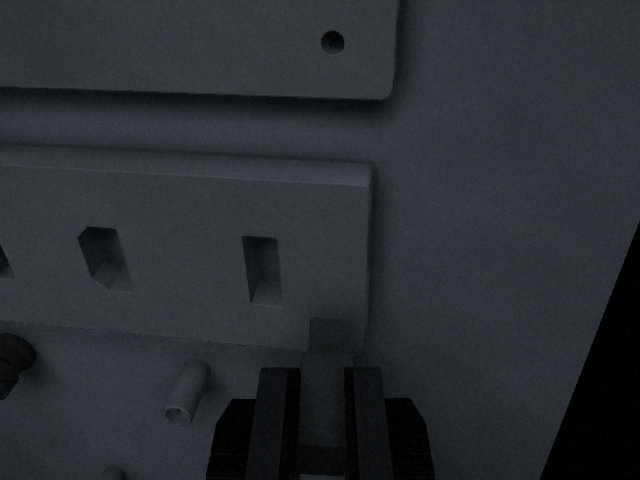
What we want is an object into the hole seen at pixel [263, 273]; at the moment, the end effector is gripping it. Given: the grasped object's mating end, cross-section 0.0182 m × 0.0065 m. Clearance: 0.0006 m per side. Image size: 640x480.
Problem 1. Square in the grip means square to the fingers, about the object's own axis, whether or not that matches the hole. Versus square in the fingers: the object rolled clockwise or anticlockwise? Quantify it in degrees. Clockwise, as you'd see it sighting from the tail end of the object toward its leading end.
6° clockwise
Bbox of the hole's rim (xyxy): [241, 236, 283, 307]
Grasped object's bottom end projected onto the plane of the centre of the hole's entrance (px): (330, 311)

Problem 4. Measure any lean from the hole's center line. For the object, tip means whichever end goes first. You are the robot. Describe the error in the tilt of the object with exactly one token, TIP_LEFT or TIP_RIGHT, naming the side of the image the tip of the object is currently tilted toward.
TIP_LEFT

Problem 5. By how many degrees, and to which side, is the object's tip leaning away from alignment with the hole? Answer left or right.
8 degrees, left

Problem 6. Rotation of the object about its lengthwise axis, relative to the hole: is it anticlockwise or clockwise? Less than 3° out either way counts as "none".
Clockwise

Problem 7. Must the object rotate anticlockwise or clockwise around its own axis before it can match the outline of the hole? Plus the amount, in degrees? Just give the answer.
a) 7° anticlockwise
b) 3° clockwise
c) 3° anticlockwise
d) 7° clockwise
a
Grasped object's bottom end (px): (322, 348)
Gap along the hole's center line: 11.2 mm
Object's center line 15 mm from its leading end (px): (322, 409)
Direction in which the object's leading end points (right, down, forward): [0.01, -0.62, 0.79]
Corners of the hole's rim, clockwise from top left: (241, 236), (276, 238), (283, 307), (250, 304)

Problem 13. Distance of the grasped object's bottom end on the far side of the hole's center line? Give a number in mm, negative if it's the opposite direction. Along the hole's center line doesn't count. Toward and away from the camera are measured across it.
5.7

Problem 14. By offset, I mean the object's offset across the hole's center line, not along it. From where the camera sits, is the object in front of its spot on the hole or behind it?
behind
